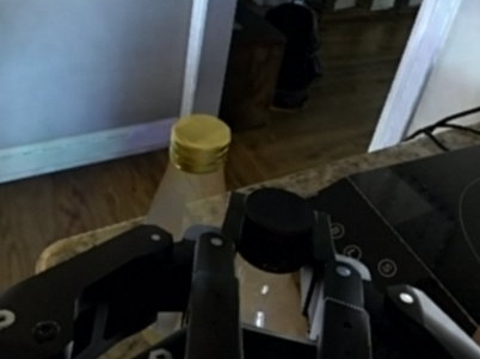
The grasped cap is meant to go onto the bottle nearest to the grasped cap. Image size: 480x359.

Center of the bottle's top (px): (266, 246)
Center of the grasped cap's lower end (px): (271, 246)
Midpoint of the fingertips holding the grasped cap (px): (274, 224)
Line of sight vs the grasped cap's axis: 53 degrees
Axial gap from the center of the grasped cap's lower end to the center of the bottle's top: 4.6 mm
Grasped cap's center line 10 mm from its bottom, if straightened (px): (275, 229)
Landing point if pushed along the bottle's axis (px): (268, 254)
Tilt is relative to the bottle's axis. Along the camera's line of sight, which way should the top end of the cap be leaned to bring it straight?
Toward the camera
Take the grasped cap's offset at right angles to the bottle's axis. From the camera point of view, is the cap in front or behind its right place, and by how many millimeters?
In front, 3.5 mm
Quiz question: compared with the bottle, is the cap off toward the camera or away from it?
Toward it
